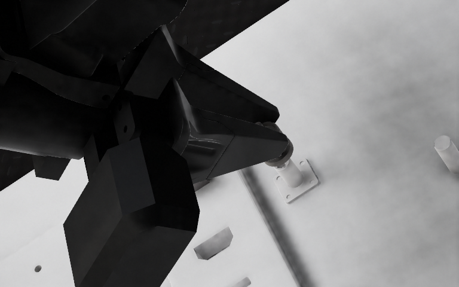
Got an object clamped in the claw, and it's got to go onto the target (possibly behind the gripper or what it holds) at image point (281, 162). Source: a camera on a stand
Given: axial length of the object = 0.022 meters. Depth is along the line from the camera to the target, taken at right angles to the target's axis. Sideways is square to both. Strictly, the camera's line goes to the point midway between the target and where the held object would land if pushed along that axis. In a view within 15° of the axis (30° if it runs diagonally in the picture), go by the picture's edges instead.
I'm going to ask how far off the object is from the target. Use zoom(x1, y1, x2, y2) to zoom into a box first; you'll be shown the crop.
zoom(240, 120, 340, 220)
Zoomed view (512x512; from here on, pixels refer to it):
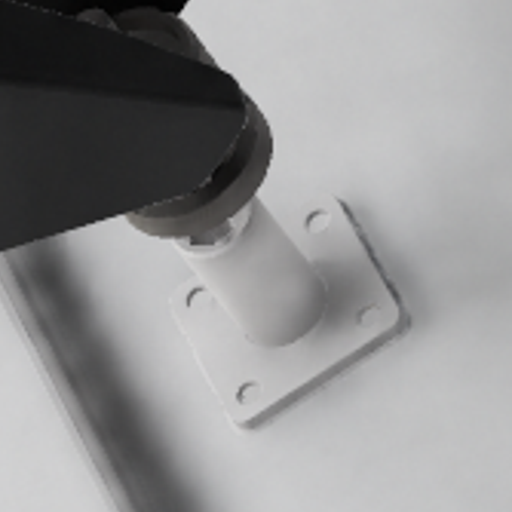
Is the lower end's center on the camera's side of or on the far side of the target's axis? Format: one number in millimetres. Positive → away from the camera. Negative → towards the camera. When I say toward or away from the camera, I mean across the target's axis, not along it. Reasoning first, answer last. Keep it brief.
Lower end at [196, 168], target at [210, 215]
Gap along the axis ≈ 8.3 mm
Pushed straight on, it lands at [236, 220]
Its miss has a component of 20.4 px towards the camera
Scale that way ≈ 8.66 px/mm
Offset = 20.4 / 8.66 = 2.4 mm
Answer: -2.4
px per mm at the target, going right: 11.7
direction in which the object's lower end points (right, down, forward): [0.43, 0.54, 0.72]
